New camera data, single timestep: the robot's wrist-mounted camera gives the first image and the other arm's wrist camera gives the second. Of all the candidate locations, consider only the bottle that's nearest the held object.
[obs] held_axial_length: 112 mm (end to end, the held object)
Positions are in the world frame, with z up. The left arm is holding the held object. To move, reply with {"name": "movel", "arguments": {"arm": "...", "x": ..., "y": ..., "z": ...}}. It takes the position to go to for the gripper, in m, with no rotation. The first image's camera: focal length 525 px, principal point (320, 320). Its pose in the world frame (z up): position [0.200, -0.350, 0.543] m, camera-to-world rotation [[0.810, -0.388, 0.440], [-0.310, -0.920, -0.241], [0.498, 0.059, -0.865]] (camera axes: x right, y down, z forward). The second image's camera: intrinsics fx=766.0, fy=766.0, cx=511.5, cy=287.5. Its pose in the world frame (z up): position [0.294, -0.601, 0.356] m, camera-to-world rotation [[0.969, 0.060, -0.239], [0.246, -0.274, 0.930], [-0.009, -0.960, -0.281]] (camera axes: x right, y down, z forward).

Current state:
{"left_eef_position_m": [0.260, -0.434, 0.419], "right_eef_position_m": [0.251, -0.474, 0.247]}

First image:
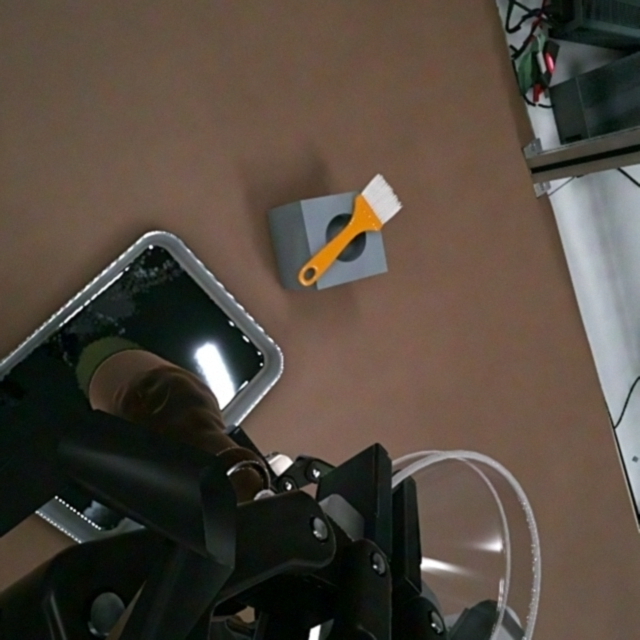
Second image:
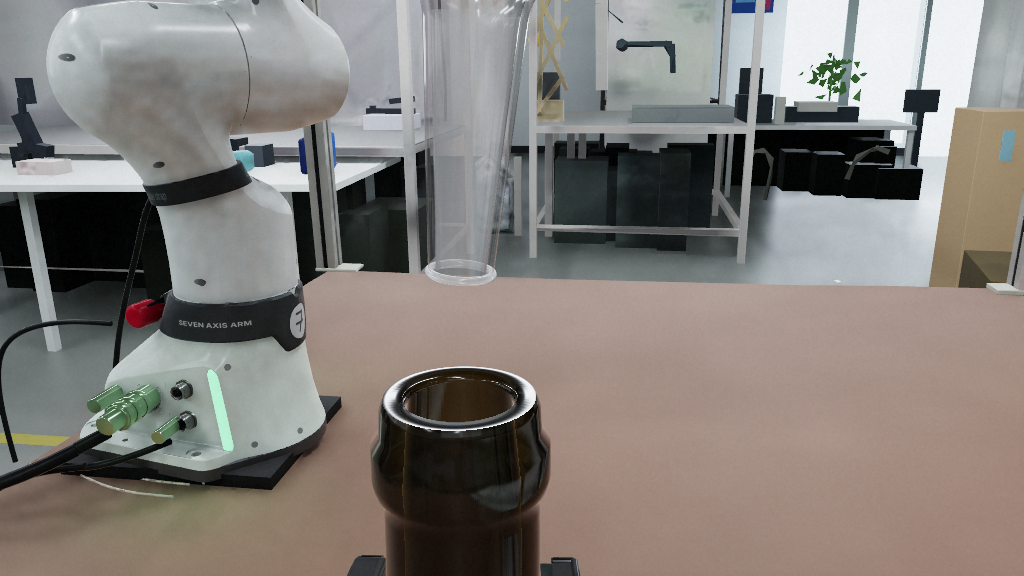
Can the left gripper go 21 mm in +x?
{"name": "movel", "arguments": {"arm": "left", "x": 0.281, "y": -0.434, "z": 0.419}}
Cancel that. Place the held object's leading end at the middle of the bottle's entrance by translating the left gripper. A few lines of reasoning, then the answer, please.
Now at [0.260, -0.434, 0.419]
Move by [-0.001, 0.000, -0.022]
x: 0.260 - 0.001 = 0.259
y: -0.434 + 0.000 = -0.434
z: 0.419 - 0.022 = 0.397
=> {"name": "movel", "arguments": {"arm": "left", "x": 0.259, "y": -0.434, "z": 0.397}}
